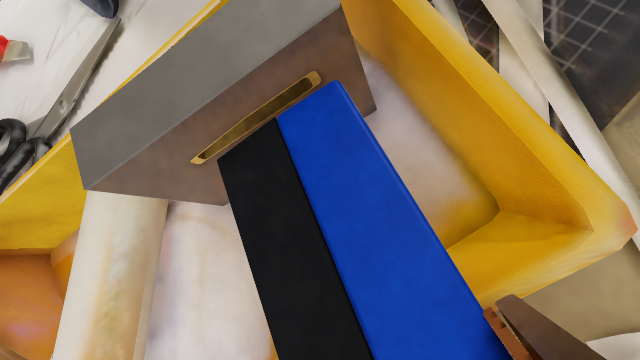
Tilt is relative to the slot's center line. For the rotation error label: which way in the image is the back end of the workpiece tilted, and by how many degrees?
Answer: Left, 3.2°
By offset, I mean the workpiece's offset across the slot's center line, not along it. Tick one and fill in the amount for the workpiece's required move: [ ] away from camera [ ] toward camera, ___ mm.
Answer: Away from camera, 8.6 mm
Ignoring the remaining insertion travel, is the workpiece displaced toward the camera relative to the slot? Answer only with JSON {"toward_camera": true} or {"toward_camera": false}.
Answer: {"toward_camera": true}
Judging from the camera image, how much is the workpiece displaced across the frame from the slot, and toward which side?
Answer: 6.5 mm toward the right
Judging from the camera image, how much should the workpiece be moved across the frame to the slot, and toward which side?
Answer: 6.5 mm toward the left
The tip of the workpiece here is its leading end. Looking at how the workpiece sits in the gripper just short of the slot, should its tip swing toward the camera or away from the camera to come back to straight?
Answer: Its tip should swing 8.6° toward the camera.
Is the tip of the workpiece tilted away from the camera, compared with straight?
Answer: Yes
